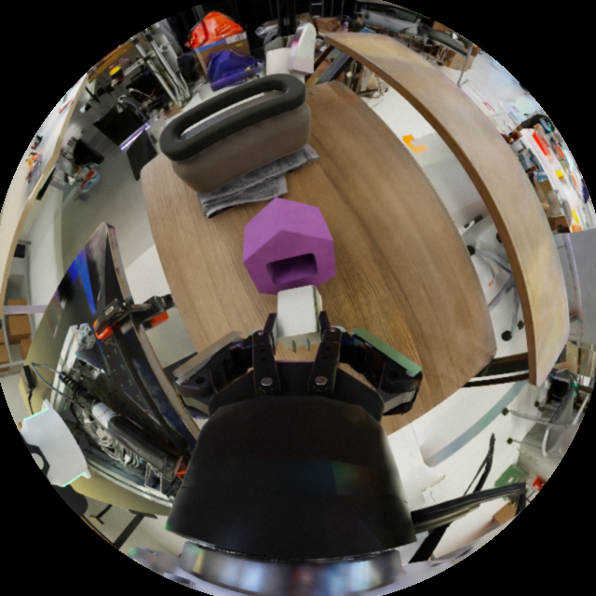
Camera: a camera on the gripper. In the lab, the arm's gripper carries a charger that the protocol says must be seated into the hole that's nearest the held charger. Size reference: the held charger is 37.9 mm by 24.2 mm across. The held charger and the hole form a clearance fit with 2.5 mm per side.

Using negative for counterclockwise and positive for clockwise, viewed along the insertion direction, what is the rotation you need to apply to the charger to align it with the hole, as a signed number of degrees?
+9°
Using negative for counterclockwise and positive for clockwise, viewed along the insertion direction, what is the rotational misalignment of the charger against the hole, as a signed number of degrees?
-9°
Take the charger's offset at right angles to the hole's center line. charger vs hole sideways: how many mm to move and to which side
1.6 mm, left
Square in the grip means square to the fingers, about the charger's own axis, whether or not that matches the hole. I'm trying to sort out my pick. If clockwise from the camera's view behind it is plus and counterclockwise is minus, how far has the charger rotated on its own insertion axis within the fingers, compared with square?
-17°
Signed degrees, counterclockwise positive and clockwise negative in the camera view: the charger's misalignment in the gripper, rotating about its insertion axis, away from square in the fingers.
17°
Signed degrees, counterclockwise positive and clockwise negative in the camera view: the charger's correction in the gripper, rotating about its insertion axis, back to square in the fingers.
-17°
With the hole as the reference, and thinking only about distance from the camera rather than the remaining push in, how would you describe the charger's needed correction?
Closer to the camera
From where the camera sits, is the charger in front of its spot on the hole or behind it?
behind
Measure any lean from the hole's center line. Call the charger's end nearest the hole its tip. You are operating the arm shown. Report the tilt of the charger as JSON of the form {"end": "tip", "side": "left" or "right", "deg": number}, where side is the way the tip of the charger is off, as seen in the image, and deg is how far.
{"end": "tip", "side": "right", "deg": 8}
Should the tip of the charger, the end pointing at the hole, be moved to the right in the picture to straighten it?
No
